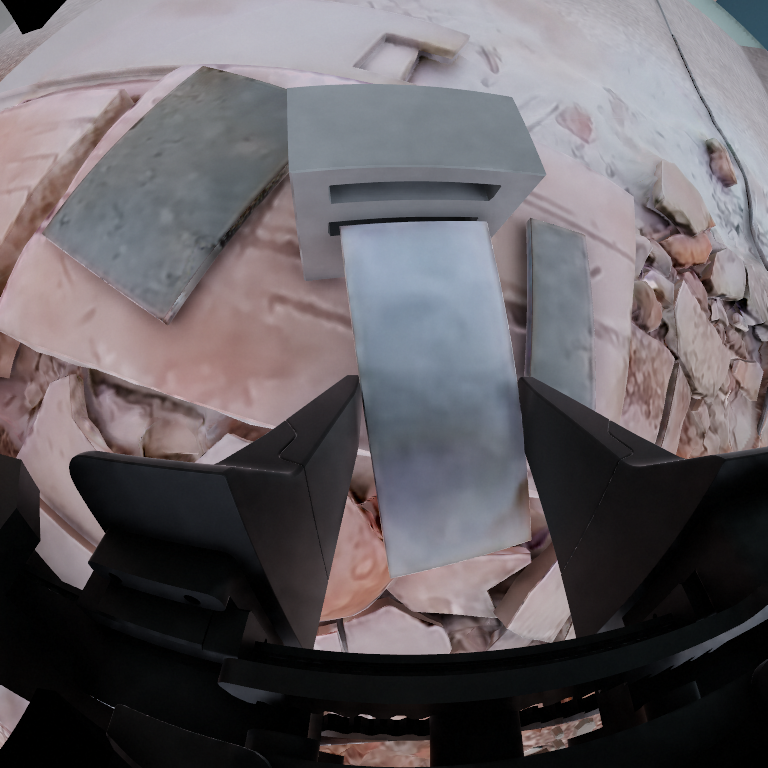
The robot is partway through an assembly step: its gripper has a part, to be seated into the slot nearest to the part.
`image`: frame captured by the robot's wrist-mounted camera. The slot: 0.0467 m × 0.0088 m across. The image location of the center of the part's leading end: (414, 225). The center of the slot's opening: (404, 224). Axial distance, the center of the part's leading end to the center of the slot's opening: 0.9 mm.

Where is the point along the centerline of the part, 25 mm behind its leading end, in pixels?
(428, 302)
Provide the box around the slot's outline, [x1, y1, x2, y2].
[327, 216, 479, 236]
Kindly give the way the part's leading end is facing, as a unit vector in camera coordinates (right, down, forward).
[-0.14, -0.99, 0.07]
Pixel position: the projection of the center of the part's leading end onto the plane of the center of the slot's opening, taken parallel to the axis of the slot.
(413, 222)
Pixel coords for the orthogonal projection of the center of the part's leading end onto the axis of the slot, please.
(405, 226)
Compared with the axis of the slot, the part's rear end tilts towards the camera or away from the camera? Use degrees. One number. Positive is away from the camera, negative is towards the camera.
+1
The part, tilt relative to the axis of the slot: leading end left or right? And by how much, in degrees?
1° right
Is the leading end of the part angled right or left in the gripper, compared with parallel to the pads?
left
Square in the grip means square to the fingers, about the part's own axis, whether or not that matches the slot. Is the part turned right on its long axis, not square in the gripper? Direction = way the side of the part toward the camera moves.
yes
